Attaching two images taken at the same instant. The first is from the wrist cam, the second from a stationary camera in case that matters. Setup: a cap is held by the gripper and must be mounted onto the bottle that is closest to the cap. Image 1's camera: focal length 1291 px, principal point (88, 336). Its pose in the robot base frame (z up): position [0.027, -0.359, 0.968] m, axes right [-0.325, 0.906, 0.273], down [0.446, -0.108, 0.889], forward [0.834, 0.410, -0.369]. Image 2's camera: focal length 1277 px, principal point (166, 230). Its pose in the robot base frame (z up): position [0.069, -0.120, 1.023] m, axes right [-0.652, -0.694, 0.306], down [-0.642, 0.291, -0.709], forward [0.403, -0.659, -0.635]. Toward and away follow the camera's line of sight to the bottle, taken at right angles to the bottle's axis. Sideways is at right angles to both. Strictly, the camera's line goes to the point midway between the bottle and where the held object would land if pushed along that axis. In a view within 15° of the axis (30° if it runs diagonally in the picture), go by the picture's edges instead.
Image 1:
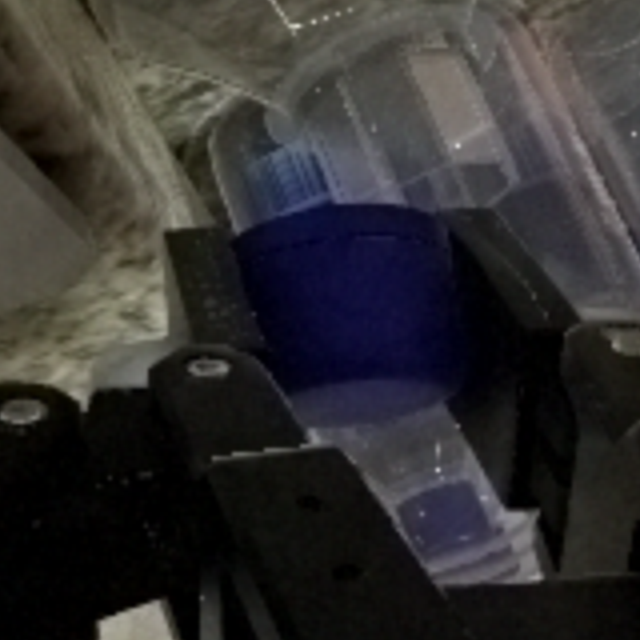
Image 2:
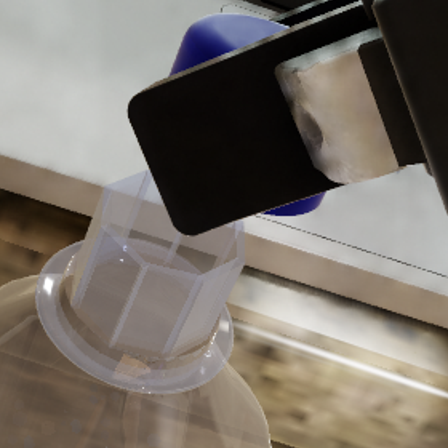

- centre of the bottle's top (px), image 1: (433, 205)
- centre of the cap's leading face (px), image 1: (330, 249)
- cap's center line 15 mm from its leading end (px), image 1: (345, 362)
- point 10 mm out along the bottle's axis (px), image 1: (462, 271)
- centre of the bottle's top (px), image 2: (174, 224)
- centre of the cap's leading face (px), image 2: (234, 165)
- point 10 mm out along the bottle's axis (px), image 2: (196, 174)
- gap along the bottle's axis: 3 mm
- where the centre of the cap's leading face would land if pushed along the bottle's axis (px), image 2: (227, 181)
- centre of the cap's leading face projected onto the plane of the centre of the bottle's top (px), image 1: (321, 228)
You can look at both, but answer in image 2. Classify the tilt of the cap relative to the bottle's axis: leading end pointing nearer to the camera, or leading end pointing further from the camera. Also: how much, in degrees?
nearer, 13°
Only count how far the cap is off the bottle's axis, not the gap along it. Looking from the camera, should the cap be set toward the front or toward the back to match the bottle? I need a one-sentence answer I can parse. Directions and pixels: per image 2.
It should be set toward the front.
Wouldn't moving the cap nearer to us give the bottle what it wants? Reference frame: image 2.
Yes
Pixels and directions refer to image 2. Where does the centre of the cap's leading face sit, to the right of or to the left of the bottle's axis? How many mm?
right, 5 mm
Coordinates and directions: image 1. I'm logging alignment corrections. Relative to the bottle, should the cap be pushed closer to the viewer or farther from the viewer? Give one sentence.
It should be pushed farther from the viewer.
